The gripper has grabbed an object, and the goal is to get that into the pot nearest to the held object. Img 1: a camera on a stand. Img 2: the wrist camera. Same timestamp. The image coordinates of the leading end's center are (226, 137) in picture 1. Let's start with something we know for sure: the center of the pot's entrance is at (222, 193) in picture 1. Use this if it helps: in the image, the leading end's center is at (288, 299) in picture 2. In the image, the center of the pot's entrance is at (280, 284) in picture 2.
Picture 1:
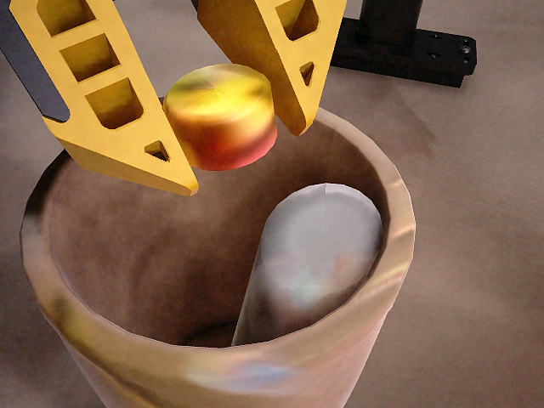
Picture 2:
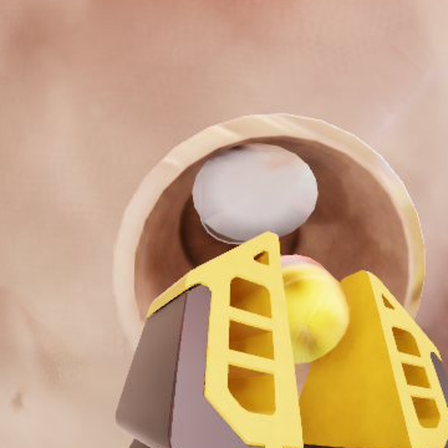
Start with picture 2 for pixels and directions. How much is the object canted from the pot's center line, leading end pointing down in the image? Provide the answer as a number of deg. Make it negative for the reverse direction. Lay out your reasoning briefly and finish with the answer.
Leading end at (288, 299)
10 mm back along its center line: (297, 313)
If it were straight, that would be at (295, 309)
The difference has a component of 4.3 px down in the image
At about 3.09 px/mm, that's 4.3 / 3.09 = 1.4 mm
Its back end leans asin(1.4 / 10) = 8° that way, so its leading end points up in the image
=> -8

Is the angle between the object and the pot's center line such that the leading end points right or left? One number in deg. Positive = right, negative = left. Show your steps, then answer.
Leading end at (288, 299)
10 mm back along its center line: (297, 313)
If it were straight, that would be at (295, 309)
The difference has a component of 2.1 px right
At about 3.23 px/mm, that's 2.1 / 3.23 = 0.7 mm
Its back end leans asin(0.7 / 10) = 4° that way, so its leading end points left
=> -4

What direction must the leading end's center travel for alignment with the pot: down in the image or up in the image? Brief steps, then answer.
Leading end at (288, 299), pot at (280, 284)
Gap along the axis ≈ 23.3 mm
Pushed straight in, it lands at (275, 281)
Its miss has a component of 3.0 px up in the image
Scale that way ≈ 2.53 px/mm
Offset = 3.0 / 2.53 = 1.2 mm
=> Down

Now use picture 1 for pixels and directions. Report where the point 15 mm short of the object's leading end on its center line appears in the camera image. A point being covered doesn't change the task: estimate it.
(216, 94)

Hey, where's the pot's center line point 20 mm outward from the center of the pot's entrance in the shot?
(220, 147)

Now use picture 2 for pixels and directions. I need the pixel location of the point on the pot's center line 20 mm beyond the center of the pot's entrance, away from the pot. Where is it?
(292, 299)

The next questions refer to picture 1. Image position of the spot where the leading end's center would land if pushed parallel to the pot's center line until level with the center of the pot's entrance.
(229, 191)
